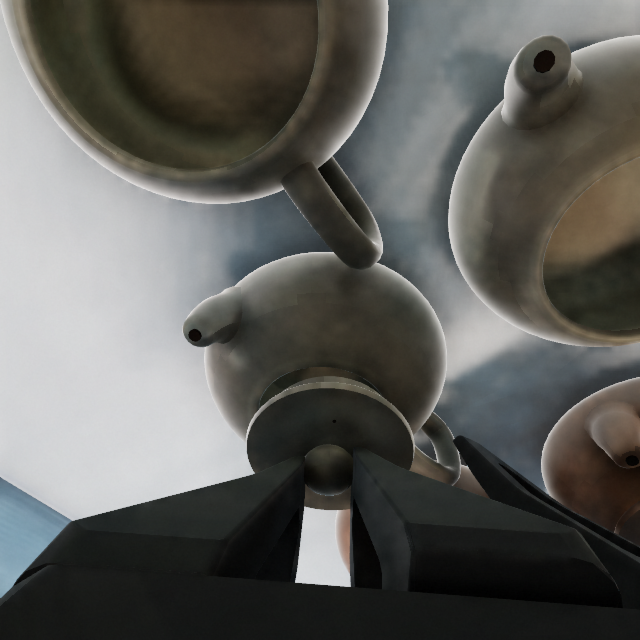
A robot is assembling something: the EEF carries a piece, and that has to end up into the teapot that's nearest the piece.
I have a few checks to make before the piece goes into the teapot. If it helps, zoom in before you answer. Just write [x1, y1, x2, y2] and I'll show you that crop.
[200, 290, 470, 560]
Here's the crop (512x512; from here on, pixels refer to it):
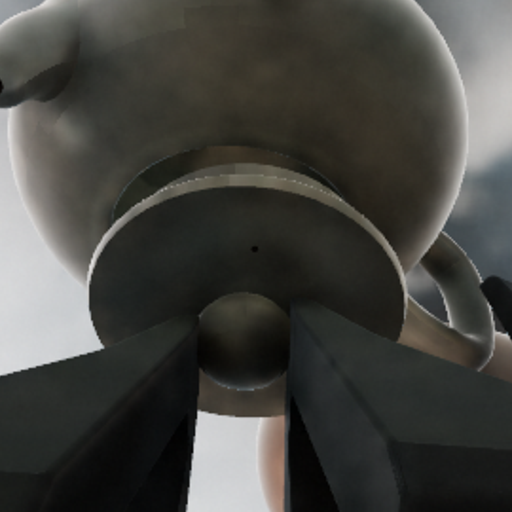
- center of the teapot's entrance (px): [232, 243]
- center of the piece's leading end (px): [247, 259]
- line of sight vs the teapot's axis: 46.5°
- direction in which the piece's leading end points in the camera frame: [0.05, -0.49, 0.87]
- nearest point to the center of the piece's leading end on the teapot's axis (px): [229, 283]
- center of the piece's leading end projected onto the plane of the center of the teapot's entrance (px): [249, 219]
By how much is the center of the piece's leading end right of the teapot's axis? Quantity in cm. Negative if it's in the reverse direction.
0.25
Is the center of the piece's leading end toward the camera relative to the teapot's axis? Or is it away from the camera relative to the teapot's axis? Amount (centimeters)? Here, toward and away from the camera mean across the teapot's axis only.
toward, 0.55 cm
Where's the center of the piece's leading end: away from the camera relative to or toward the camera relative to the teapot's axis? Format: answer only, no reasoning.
toward
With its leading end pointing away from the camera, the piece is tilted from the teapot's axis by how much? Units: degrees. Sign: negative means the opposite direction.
5.1
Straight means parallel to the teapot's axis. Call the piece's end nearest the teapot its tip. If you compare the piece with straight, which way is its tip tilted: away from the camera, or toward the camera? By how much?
Away from the camera, 5.1 degrees
